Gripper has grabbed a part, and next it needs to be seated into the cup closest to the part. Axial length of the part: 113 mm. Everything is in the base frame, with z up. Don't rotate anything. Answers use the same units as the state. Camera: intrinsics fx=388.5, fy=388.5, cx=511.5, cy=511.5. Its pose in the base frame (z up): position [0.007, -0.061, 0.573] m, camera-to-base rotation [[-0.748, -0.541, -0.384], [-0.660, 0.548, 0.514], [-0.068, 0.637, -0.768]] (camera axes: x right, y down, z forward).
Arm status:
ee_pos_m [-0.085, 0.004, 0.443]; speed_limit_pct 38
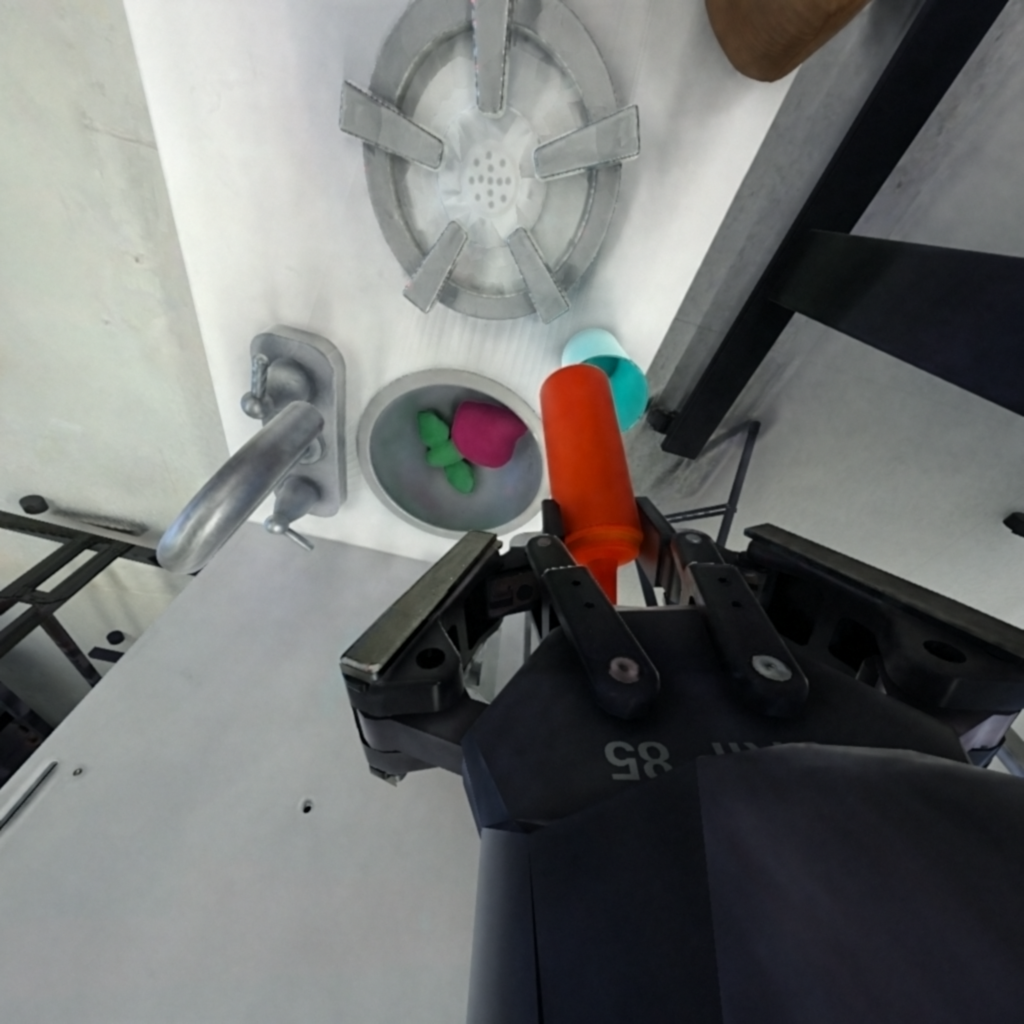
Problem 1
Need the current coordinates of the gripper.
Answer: [-0.085, 0.004, 0.443]

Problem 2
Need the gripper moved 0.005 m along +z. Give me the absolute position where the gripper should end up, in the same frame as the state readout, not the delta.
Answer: [-0.085, 0.004, 0.448]
